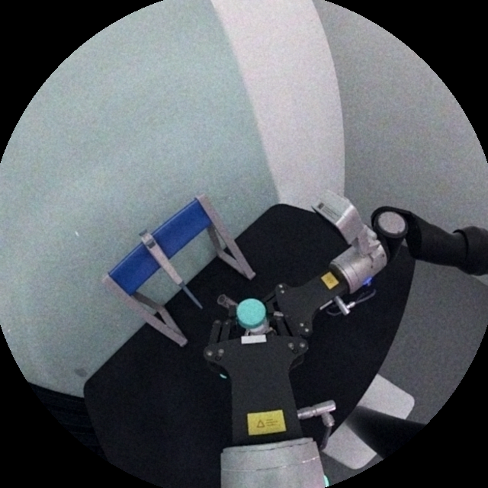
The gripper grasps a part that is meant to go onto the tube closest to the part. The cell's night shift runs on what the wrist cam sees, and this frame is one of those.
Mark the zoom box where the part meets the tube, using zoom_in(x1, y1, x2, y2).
zoom_in(200, 250, 300, 350)
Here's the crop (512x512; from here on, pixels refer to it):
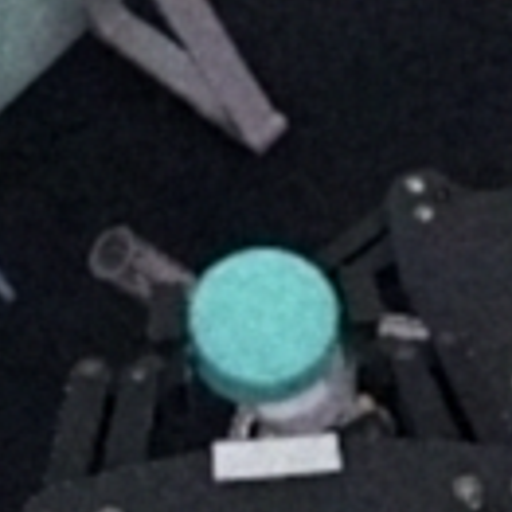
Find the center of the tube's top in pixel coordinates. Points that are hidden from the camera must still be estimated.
[282, 370]
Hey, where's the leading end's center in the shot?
[262, 335]
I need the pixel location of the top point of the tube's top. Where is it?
[280, 321]
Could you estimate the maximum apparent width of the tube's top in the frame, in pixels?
108
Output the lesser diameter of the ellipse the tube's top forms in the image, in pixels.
97
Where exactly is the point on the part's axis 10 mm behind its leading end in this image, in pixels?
[263, 320]
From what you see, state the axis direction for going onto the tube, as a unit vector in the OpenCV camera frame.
[0.28, 0.67, 0.68]
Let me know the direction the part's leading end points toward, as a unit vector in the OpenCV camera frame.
[0.03, 0.69, 0.73]
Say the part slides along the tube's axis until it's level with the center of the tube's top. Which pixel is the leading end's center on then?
[292, 376]
